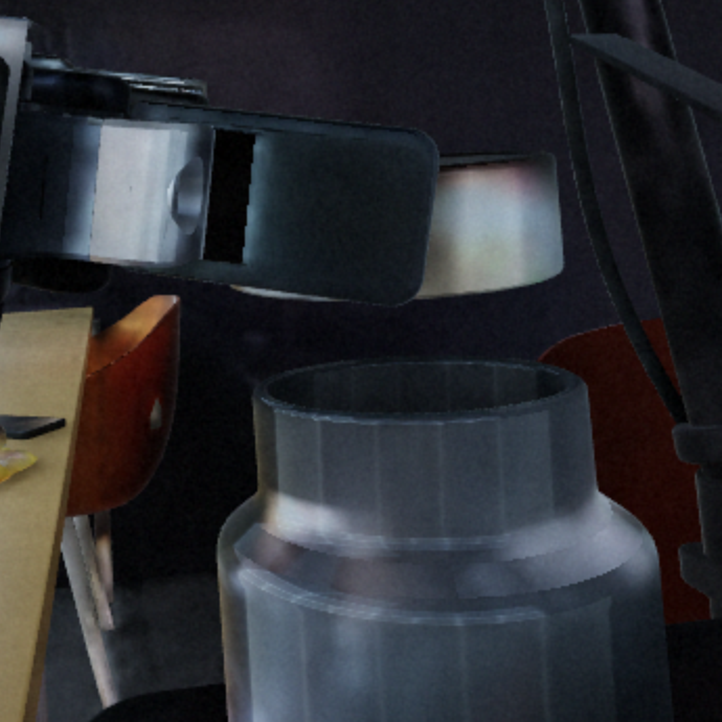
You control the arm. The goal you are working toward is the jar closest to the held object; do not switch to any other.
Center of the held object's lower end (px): (388, 273)
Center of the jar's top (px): (411, 378)
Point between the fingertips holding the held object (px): (437, 206)
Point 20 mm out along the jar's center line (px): (399, 239)
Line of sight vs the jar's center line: 80 degrees
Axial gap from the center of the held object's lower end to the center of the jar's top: 15.0 mm
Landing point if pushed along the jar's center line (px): (397, 374)

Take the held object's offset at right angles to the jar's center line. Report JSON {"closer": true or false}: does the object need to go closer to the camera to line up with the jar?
{"closer": true}

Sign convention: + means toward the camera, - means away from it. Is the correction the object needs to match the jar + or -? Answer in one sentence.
The correction is +.

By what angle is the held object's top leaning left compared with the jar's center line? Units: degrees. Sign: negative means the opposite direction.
0

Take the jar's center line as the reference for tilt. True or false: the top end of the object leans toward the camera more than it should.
True

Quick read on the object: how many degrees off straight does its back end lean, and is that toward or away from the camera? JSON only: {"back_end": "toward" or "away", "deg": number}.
{"back_end": "toward", "deg": 5}
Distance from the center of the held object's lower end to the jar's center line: 4.7 mm
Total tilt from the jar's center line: 5 degrees
